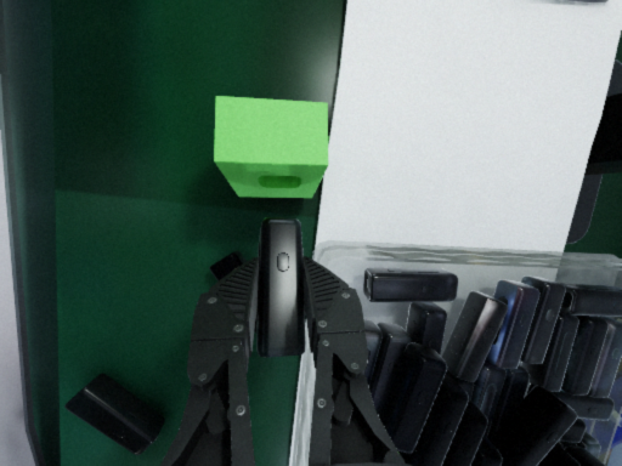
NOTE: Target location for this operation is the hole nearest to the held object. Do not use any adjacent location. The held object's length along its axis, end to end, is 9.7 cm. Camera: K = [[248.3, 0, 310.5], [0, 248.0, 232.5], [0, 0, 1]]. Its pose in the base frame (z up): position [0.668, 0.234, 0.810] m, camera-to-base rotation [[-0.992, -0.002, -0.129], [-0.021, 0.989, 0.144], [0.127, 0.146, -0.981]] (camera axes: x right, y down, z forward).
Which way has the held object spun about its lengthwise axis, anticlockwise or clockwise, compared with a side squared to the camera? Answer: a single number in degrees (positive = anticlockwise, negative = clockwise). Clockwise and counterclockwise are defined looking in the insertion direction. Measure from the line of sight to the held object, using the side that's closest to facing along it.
-7

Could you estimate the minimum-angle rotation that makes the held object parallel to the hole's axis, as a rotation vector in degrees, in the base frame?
[-15, 0, 0]

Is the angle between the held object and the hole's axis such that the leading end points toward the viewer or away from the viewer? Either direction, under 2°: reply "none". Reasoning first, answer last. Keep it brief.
If it were straight, the held object would be seen about 82° from end-on
It's seen about 67° from end-on
Its rear end leans 82 - 67 = 15° toward the viewer, so its leading end points away from the viewer
Answer: Away

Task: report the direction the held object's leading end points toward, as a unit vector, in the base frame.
[0.00, -0.87, -0.49]

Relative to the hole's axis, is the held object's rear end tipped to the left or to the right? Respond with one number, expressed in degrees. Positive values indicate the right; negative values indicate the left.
0
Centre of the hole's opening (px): [280, 182]
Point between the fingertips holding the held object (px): [280, 272]
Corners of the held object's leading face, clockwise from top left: [263, 215], [300, 217], [293, 230], [261, 228]
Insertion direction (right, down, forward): [-0.01, -0.99, 0.10]
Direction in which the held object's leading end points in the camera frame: [-0.05, -0.93, 0.35]
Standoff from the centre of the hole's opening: 34.2 mm
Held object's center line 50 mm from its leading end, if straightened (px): [279, 285]
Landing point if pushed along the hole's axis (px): [280, 182]
